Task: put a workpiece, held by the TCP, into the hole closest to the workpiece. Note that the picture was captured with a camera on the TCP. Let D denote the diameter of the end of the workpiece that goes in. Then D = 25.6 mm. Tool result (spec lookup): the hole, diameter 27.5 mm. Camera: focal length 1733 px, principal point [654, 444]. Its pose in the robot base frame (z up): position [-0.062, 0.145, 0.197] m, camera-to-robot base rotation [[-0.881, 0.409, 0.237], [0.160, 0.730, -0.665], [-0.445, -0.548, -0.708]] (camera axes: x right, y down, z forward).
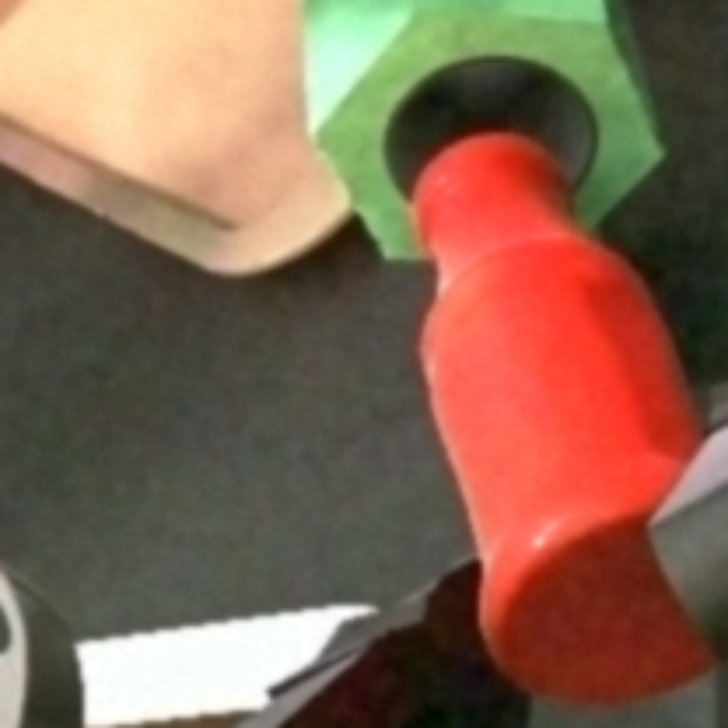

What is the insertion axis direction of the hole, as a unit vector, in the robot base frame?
[0.00, -1.00, 0.00]

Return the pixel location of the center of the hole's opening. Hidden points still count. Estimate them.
[492, 146]

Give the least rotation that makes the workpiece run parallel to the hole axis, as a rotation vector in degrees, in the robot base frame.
[0, 0, -7]

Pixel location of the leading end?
[488, 196]

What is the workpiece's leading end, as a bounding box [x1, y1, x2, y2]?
[410, 129, 565, 259]

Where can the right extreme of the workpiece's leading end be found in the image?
[564, 179]

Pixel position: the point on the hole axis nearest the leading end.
[499, 191]

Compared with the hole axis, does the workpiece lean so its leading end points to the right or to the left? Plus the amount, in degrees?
7° left

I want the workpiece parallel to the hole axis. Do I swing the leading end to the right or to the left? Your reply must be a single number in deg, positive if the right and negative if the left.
7

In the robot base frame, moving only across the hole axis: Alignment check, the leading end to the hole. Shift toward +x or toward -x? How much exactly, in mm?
2 mm -x

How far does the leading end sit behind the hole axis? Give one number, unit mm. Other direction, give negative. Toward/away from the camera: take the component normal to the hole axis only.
0

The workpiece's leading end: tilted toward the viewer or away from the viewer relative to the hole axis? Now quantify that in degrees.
3° away

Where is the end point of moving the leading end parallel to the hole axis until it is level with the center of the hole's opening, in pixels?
[481, 150]

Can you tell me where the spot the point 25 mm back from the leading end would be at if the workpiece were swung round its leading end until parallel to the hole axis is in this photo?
[508, 323]

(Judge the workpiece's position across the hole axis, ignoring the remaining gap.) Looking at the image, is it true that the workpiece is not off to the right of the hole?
Yes

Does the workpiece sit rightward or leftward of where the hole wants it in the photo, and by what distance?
Leftward, 1 mm

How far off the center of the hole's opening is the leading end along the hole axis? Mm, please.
10 mm

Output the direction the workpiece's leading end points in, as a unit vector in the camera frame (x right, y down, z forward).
[-0.27, -0.67, 0.69]

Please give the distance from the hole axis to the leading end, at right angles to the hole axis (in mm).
2
